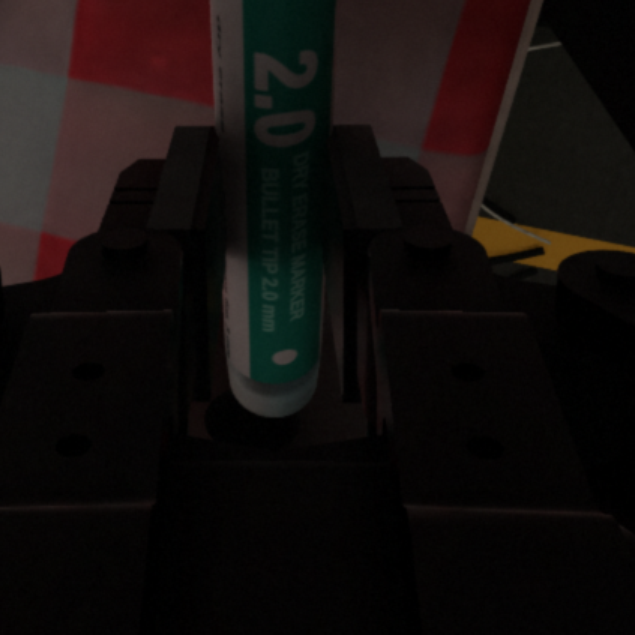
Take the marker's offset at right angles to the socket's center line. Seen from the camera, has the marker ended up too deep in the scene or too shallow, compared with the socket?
Too deep
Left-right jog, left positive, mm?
4 mm
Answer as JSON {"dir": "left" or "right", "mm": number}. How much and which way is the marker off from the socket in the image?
{"dir": "right", "mm": 4}
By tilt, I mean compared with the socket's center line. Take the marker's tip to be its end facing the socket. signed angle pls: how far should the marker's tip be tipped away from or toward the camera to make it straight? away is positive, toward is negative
-16.7°
